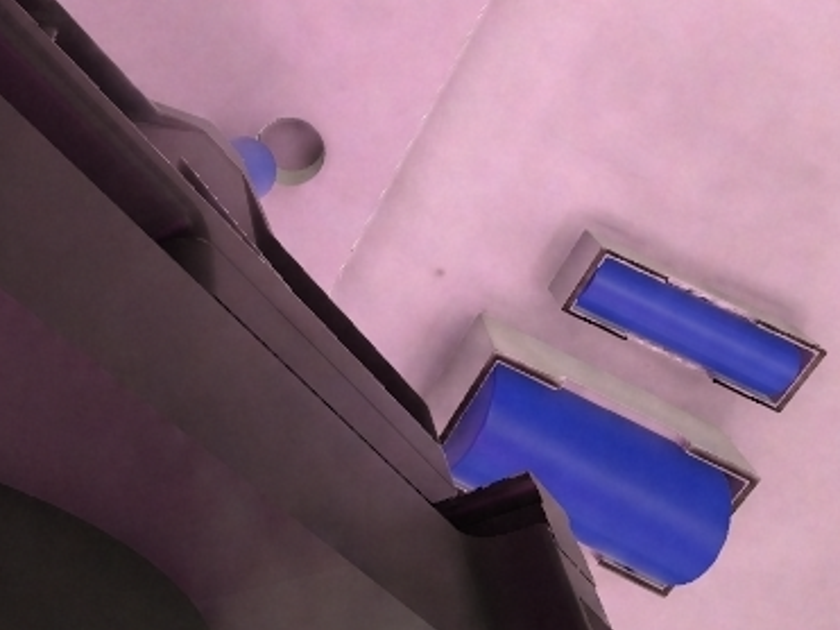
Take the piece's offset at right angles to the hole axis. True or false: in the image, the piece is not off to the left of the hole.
False

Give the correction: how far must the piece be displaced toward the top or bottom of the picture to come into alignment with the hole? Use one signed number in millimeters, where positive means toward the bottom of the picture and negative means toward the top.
-4 mm

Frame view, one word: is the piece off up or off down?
down
